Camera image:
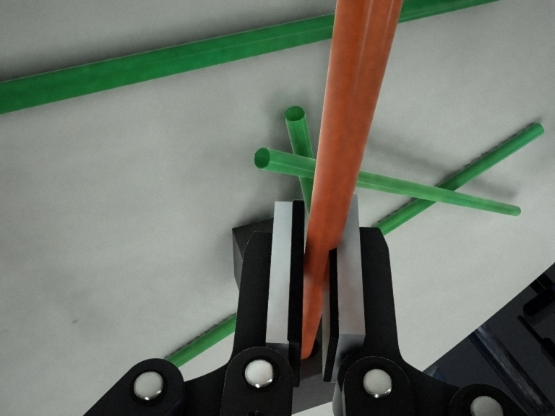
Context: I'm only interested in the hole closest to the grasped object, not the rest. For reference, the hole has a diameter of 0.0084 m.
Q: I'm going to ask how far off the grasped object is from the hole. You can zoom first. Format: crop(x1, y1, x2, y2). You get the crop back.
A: crop(240, 300, 340, 400)
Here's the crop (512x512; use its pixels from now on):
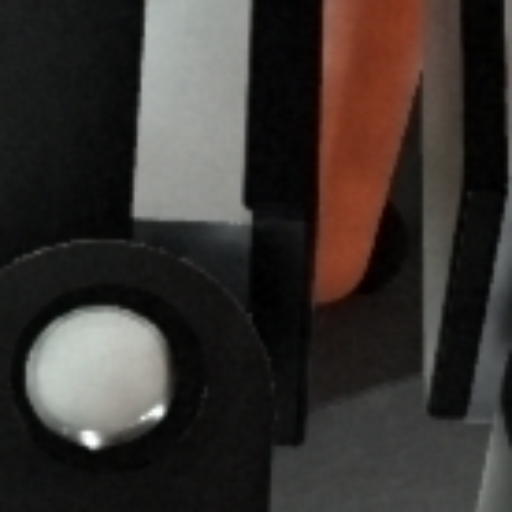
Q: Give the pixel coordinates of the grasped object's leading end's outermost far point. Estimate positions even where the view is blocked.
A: [326, 199]
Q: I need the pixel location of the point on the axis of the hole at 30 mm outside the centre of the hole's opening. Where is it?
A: [387, 64]
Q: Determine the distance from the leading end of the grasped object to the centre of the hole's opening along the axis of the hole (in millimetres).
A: 1 mm
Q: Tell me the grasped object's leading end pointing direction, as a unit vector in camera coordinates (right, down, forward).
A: [-0.01, 0.46, 0.89]
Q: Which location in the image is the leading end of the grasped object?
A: [316, 250]
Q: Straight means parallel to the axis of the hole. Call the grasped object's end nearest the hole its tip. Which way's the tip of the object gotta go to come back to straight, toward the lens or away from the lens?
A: Toward
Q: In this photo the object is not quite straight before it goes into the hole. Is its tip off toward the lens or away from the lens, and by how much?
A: Away from the lens, 8°
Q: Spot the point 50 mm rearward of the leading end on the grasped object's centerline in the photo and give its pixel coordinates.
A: [358, 35]
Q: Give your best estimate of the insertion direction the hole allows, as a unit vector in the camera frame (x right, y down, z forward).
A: [-0.04, 0.57, 0.82]
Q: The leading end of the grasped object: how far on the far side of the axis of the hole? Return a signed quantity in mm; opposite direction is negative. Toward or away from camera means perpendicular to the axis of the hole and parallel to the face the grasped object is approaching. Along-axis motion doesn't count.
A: -2
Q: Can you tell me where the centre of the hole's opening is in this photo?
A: [349, 240]
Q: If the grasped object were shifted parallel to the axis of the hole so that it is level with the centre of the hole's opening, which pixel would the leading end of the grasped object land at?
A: [315, 254]
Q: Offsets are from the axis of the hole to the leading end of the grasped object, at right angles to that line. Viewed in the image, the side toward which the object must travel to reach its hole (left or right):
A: Right
